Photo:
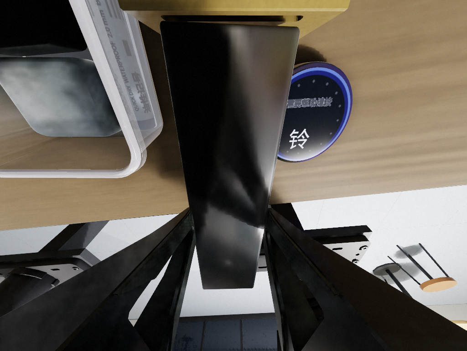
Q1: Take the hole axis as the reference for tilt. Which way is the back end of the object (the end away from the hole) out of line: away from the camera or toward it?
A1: Toward it

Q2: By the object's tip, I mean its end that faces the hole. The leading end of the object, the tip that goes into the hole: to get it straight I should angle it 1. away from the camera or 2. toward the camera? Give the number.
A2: 2

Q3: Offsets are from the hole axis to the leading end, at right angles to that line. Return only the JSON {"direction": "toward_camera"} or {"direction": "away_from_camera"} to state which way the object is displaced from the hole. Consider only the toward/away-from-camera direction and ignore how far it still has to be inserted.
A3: {"direction": "toward_camera"}

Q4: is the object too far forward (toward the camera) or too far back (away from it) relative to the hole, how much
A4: too far forward, 3.1 mm

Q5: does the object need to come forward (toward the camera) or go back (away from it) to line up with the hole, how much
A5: back, 3.1 mm
